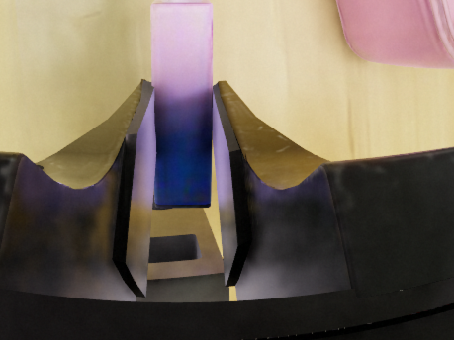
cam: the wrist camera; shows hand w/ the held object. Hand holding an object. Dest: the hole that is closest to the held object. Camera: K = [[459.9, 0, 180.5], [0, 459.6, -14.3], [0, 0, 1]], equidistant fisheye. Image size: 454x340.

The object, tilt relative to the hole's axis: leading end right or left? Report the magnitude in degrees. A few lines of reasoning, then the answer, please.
Leading end at (182, 195)
50 mm back along its center line: (182, 57)
If it were straight, that would be at (173, 55)
The difference has a component of 7.5 px right
At about 3.03 px/mm, that's 7.5 / 3.03 = 2.5 mm
Its rear end leans asin(2.5 / 50) = 3° that way, so its leading end points left
=> Left, 3 degrees
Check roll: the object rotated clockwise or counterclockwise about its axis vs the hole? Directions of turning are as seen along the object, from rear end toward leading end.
Clockwise
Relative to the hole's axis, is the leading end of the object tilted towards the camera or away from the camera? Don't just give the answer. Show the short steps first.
If it were straight, the object would be seen about 69° from end-on
It's seen about 62° from end-on
Its rear end leans 69 - 62 = 7° towards the camera, so its leading end points away from the camera
=> Away
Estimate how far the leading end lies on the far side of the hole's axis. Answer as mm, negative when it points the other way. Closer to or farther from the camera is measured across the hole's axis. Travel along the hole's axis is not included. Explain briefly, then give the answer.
Leading end at (182, 195), hole at (169, 248)
Gap along the axis ≈ 14.0 mm
Pushed straight in, it lands at (185, 230)
Its miss has a component of 16.4 px away from the camera
Scale that way ≈ 1.21 px/mm
Offset = 16.4 / 1.21 = 13.6 mm
=> 13.6
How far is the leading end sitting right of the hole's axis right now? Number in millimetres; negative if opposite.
5.8
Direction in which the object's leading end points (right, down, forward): [0.01, 1.00, 0.04]
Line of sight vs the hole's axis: 63 degrees
